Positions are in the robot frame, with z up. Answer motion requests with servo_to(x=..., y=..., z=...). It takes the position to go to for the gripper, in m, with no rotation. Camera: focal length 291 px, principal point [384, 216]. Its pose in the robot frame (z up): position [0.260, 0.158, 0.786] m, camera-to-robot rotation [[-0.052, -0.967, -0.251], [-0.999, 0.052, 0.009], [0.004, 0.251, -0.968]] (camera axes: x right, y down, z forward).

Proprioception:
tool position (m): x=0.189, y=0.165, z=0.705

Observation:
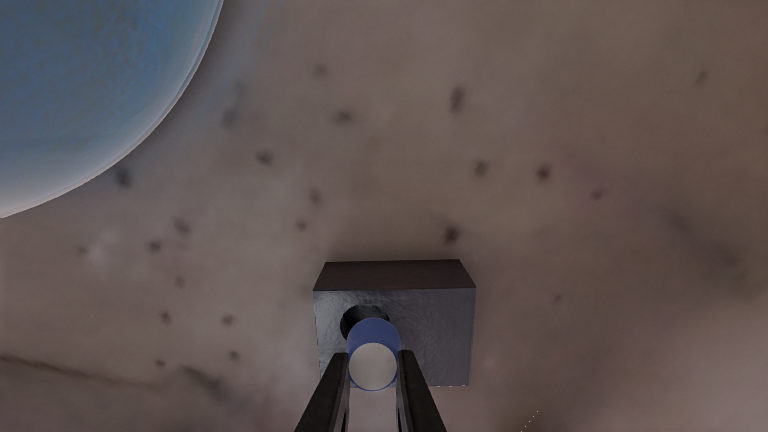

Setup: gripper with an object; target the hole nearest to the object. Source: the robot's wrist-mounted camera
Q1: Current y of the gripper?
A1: 0.165
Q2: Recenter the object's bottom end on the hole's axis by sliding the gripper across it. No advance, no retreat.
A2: servo_to(x=0.187, y=0.169, z=0.705)
